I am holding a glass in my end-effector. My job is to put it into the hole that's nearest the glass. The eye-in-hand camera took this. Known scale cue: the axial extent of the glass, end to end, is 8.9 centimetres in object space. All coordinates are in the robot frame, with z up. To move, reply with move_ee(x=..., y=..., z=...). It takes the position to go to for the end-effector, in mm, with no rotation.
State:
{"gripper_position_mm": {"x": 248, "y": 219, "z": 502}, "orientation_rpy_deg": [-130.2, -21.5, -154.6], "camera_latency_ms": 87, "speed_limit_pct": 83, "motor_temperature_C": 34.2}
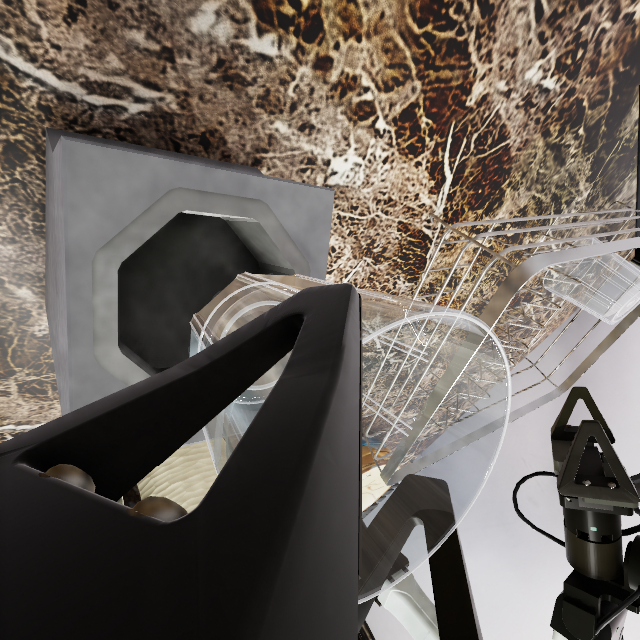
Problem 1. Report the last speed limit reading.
83%
